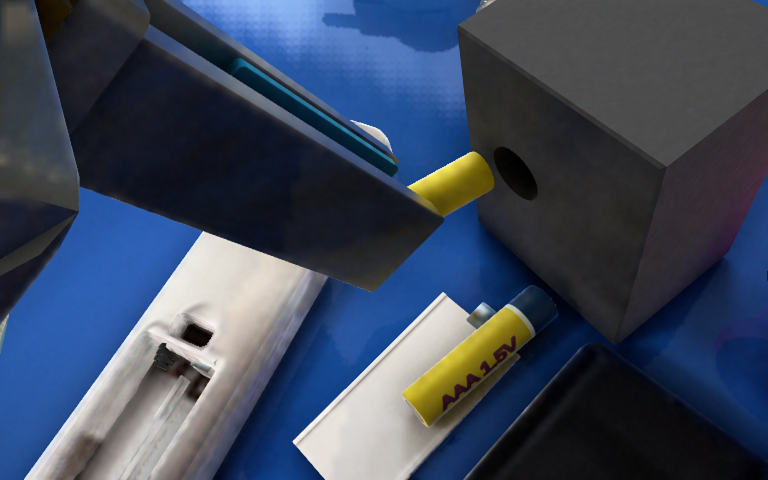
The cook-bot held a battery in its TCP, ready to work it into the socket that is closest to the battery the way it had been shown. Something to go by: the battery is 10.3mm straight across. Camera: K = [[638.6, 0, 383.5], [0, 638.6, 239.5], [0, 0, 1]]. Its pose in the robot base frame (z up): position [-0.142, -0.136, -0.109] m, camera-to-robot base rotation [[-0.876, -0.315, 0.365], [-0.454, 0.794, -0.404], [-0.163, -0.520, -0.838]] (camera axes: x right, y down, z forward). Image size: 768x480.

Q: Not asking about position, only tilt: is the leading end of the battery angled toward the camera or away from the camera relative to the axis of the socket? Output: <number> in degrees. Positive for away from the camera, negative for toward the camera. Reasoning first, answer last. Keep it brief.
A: If it were straight, the battery would be seen about 68° from end-on
It's seen about 68° from end-on
Its rear end leans 68 - 68 = 0°
Answer: 0
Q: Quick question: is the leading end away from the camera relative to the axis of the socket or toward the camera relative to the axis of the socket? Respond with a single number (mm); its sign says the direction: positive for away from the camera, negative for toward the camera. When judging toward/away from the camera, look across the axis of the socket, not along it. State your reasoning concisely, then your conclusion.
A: Leading end at (482, 170), socket at (515, 173)
Gap along the axis ≈ 3.9 mm
Pushed straight in, it lands at (495, 161)
Its miss has a component of 8.4 px away from the camera
Scale that way ≈ 1.77 px/mm
Offset = 8.4 / 1.77 = 4.7 mm
Answer: +4.7
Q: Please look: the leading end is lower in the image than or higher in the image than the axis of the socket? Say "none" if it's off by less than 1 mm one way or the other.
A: Higher
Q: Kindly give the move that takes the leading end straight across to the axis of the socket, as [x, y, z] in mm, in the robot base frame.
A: [-6.1, 3.1, 1.5]
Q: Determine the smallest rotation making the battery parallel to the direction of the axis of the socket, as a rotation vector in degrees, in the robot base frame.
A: [-2, 1, 5]
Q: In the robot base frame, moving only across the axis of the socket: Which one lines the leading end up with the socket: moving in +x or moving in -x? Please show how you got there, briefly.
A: Move down in the image ≈ 5.2 mm, along [-0.77, 0.39, -0.50]
Move away from the camera ≈ -4.8 mm, along [0.45, -0.22, -0.87]
x: 5.2 × -0.77 + -4.8 × 0.45 = -6.2 mm
Answer: -x
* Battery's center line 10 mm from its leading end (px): (447, 189)
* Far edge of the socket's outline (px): (504, 181)
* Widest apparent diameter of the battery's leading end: 43 px
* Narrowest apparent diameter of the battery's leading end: 16 px
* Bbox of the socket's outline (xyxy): [493, 146, 537, 200]
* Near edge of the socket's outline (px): (527, 166)
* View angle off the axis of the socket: 66 degrees
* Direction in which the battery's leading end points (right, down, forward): [0.86, -0.48, 0.19]
